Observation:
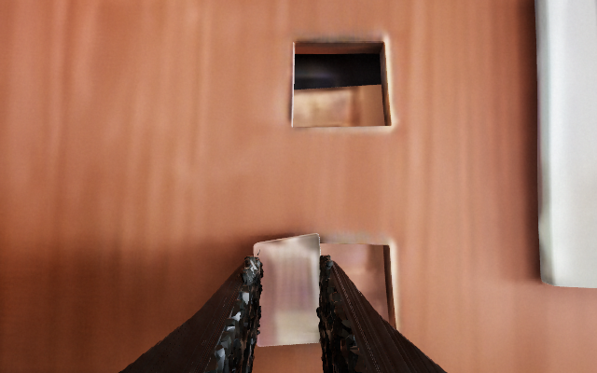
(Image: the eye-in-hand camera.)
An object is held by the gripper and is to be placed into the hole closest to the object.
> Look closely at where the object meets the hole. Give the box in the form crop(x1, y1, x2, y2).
crop(110, 43, 440, 373)
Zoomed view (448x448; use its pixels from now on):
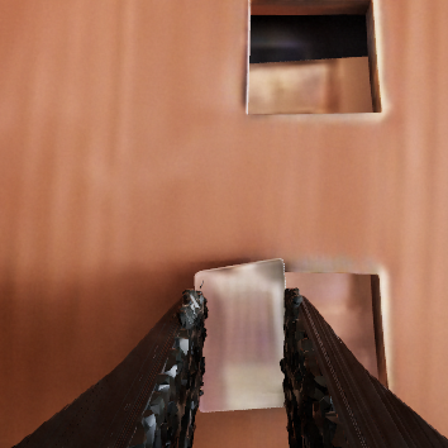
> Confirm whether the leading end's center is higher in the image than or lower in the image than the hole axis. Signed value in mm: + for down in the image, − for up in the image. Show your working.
Leading end at (242,330), hole at (312,332)
Gap along the axis ≈ 3.2 mm
Pushed straight in, it lands at (243,327)
Its miss has a component of 5.0 px up in the image
Scale that way ≈ 4.04 px/mm
Offset = 5.0 / 4.04 = 1.2 mm
Answer: -1.2
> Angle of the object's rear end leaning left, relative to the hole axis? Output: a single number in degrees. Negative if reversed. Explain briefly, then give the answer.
Leading end at (242,330)
10 mm back along its center line: (241,340)
If it were straight, that would be at (240,341)
The difference has a component of 1.0 px right
At about 4.5 px/mm, that's 1.0 / 4.5 = 0.2 mm
Its rear end leans asin(0.2 / 10) = 1° that way, so its leading end points left
Answer: -1
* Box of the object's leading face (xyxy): [192, 257, 294, 405]
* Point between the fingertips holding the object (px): (244,312)
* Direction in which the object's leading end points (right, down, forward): [-0.01, 0.09, 1.00]
